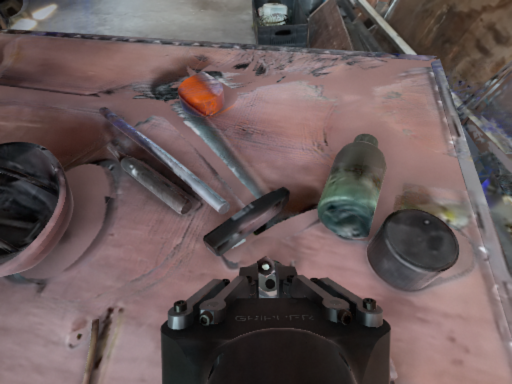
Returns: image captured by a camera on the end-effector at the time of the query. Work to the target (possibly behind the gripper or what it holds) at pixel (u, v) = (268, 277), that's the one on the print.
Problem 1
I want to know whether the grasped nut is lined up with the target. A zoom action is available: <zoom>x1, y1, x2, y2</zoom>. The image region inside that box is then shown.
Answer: <zoom>220, 240, 320, 340</zoom>
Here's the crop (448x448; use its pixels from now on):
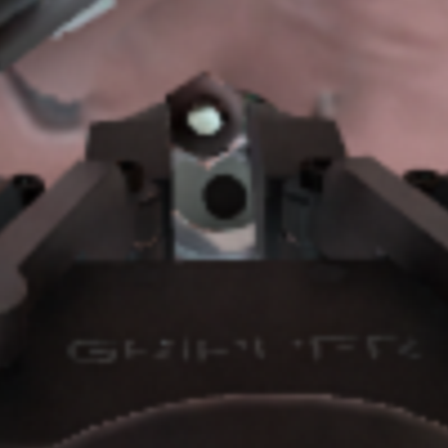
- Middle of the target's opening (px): (219, 169)
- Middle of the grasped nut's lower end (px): (204, 123)
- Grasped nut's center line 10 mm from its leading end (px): (205, 116)
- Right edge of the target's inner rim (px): (280, 176)
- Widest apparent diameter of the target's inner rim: 123 px
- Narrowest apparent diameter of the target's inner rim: 119 px
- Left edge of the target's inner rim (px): (158, 163)
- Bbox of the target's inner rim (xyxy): [157, 111, 280, 231]
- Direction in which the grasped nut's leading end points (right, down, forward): [0.01, 0.37, 0.93]
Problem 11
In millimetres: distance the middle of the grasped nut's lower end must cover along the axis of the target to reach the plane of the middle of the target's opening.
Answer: Hard to tell from this far: about 29 to 57 mm. A closer look would settle it.
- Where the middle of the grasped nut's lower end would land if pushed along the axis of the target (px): (199, 187)
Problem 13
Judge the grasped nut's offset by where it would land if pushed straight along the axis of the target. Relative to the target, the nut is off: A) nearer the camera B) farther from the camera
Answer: A
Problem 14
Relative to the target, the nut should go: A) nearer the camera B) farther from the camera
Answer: B
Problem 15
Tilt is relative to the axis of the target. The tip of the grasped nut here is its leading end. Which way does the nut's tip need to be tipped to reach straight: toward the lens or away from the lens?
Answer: Toward the lens, by 15°.
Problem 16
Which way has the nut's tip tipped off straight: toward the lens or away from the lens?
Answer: Away from the lens, by 15°.
